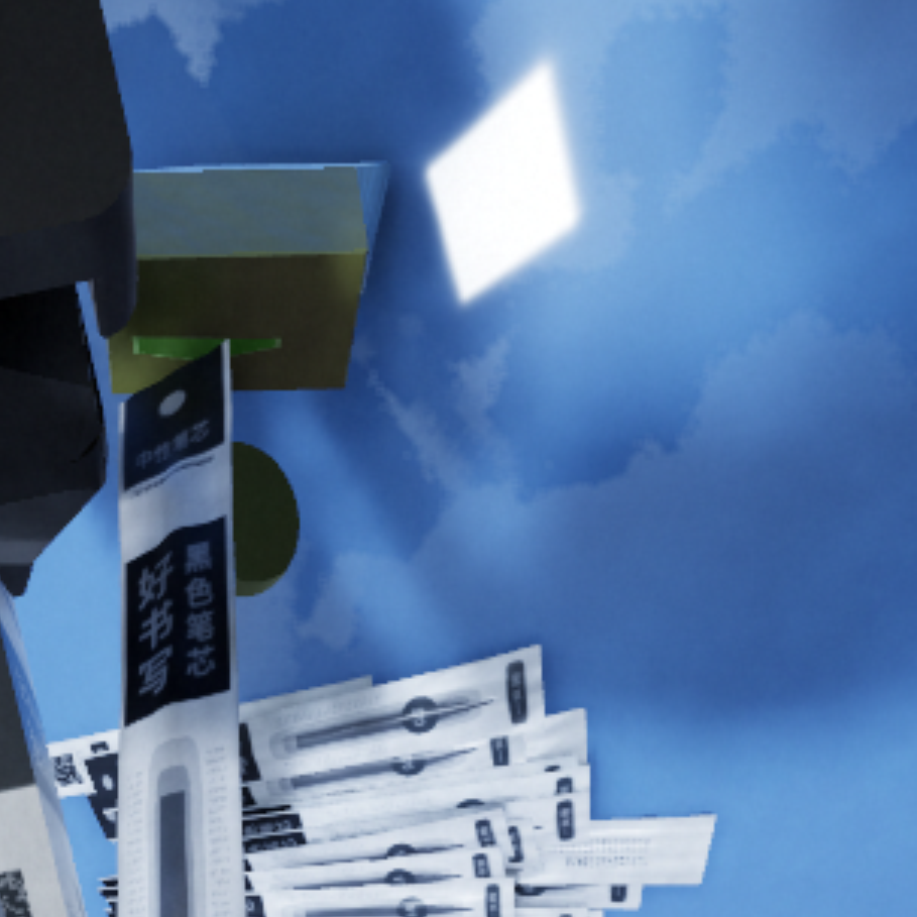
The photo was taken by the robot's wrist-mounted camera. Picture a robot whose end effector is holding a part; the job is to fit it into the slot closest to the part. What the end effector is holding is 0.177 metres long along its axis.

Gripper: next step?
Swing the part's rear end 6 degrees nearer to the camera, pivoting on its leading end. Move the part 7.3 mm to the right. Then slide it straight in.
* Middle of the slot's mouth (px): [207, 349]
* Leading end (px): [172, 373]
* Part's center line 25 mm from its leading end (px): [173, 473]
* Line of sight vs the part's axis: 36 degrees
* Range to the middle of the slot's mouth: 20.9 cm
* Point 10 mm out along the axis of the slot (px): [208, 382]

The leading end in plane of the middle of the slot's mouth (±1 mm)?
No
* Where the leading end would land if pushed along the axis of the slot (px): [171, 350]
